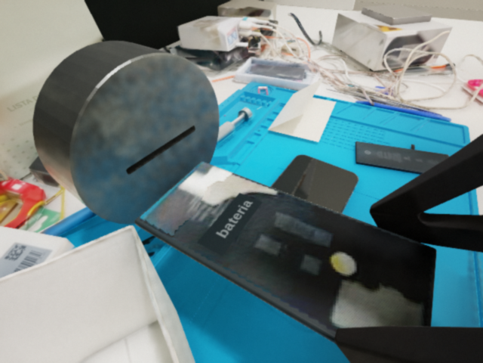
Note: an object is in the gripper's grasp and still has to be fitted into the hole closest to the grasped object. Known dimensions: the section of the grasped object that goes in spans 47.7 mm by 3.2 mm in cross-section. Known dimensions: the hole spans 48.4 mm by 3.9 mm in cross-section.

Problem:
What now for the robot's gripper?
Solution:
Swing the object's back end 5 deg down in the image, pivoting on its leading end. Move the object 17 mm up in the image and 5 mm farther from the camera. Then guide it straight in.

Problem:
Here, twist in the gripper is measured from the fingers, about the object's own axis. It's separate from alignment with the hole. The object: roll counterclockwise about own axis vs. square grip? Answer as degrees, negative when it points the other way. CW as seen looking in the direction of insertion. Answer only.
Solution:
0
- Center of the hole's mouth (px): (164, 148)
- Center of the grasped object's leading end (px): (171, 189)
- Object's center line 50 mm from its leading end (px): (261, 231)
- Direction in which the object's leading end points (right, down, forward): [-0.85, -0.33, 0.42]
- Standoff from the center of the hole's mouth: 23 mm
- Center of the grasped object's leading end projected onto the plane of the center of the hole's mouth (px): (142, 171)
